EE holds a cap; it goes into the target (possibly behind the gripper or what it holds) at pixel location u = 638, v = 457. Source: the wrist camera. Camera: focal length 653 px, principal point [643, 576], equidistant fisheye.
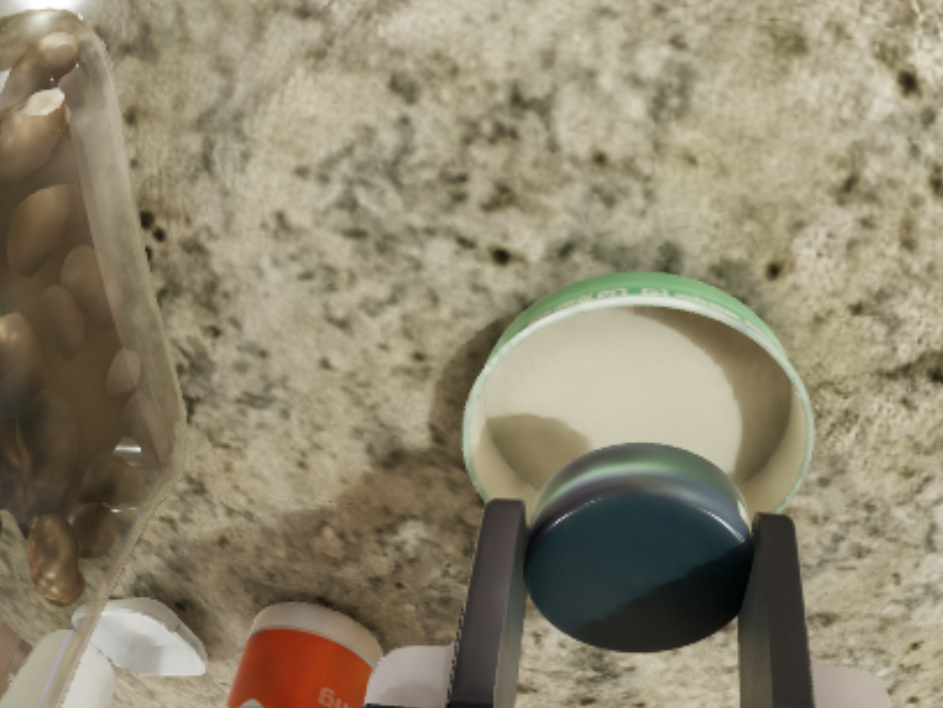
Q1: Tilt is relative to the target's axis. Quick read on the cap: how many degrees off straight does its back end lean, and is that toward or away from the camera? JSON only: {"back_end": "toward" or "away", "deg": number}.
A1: {"back_end": "toward", "deg": 6}
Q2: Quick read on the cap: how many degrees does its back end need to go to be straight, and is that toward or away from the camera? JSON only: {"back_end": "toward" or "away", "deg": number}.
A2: {"back_end": "away", "deg": 6}
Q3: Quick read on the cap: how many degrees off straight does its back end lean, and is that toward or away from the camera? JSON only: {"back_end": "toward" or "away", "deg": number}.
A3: {"back_end": "toward", "deg": 6}
